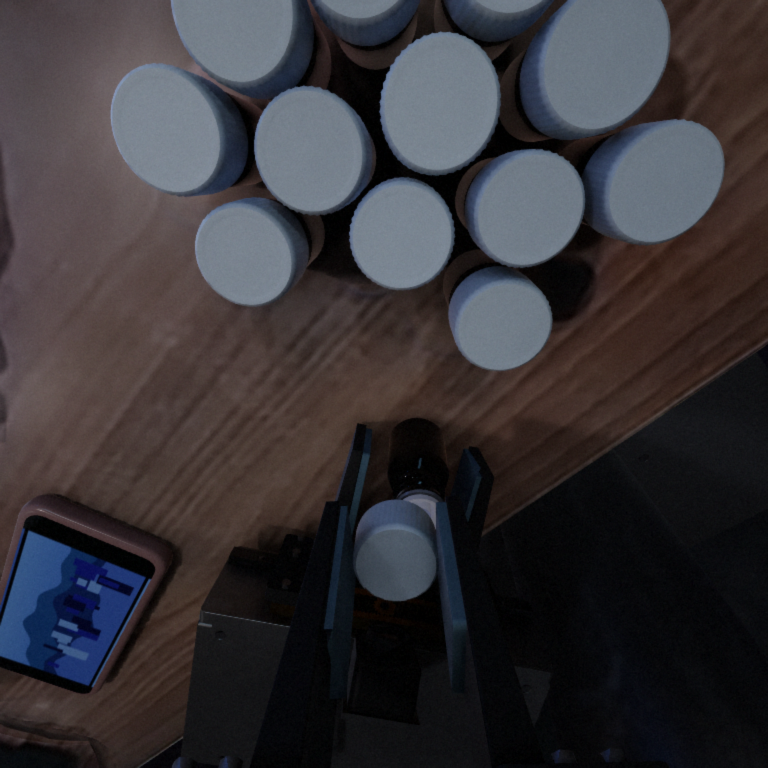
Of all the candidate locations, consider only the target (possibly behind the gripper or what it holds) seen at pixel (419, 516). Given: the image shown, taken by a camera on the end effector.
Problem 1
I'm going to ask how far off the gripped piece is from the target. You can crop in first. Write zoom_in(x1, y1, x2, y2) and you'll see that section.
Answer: zoom_in(310, 430, 490, 610)
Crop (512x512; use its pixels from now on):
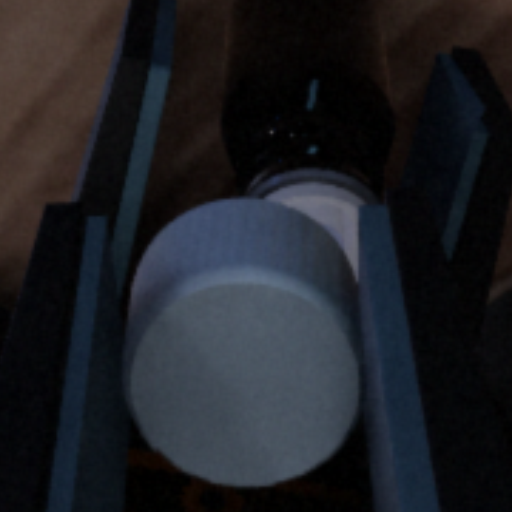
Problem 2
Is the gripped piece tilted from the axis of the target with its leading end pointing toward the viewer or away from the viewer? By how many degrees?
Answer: 15.1° away
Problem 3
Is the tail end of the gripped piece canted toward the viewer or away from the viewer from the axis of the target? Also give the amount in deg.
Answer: 15.1° toward
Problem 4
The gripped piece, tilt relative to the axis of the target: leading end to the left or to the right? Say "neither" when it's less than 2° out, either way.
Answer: neither
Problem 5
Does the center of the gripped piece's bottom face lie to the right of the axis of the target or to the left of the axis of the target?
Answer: left
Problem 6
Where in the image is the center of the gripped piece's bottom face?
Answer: (245, 301)
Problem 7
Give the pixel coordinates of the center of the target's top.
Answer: (312, 246)
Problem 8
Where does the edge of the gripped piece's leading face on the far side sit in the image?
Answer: (247, 402)
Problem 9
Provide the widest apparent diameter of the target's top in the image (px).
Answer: 135
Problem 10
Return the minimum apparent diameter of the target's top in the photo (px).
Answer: 100
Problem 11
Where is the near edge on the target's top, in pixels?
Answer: (312, 194)
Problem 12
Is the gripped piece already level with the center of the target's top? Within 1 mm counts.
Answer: no
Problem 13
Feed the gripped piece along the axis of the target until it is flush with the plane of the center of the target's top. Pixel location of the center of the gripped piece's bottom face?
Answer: (246, 245)
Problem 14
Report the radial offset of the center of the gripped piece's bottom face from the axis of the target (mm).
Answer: 8.4
